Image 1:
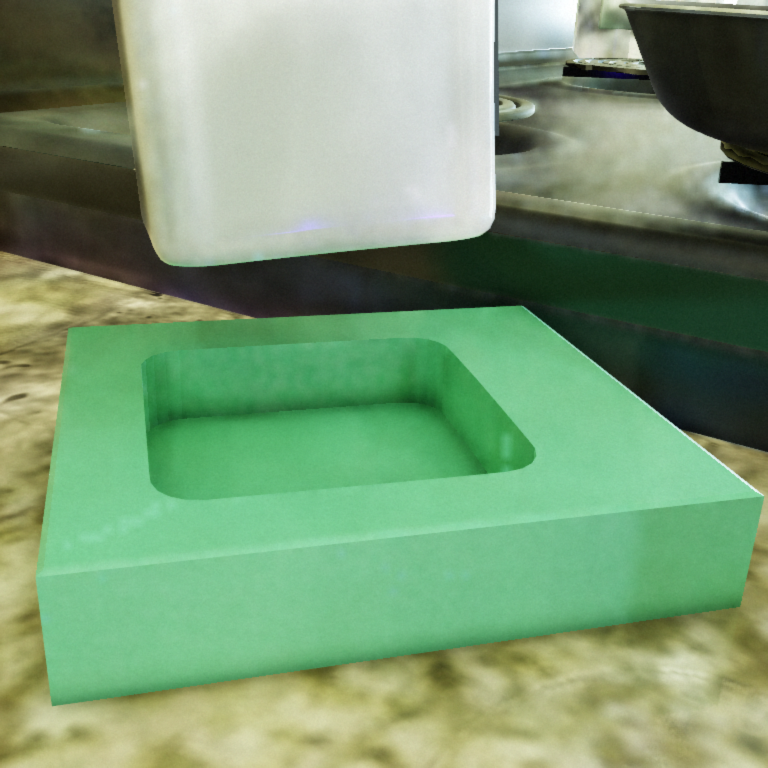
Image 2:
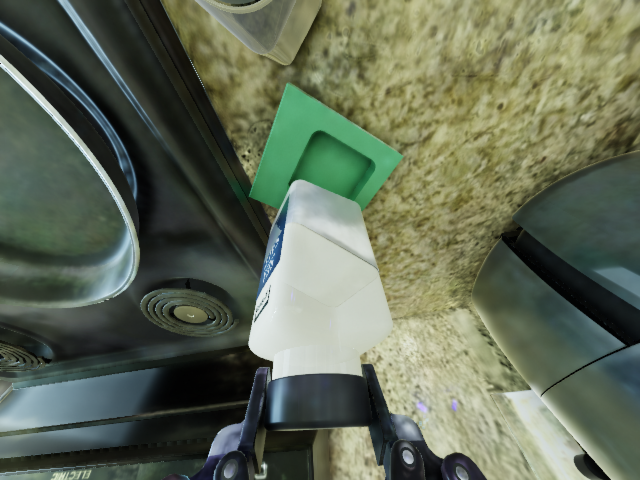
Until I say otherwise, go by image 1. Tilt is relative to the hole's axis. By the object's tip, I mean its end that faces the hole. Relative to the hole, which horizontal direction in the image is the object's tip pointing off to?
Right

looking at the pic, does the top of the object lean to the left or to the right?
left

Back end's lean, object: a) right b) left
b

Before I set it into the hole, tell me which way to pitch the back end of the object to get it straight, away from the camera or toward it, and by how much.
Toward the camera by 6°

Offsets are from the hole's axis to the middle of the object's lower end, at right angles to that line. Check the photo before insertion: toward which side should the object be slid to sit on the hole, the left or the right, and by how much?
The right, 4.3 mm

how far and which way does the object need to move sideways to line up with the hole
4.3 mm right

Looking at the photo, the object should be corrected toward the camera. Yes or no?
Yes

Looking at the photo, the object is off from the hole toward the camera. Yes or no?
No

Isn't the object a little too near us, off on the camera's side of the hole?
No
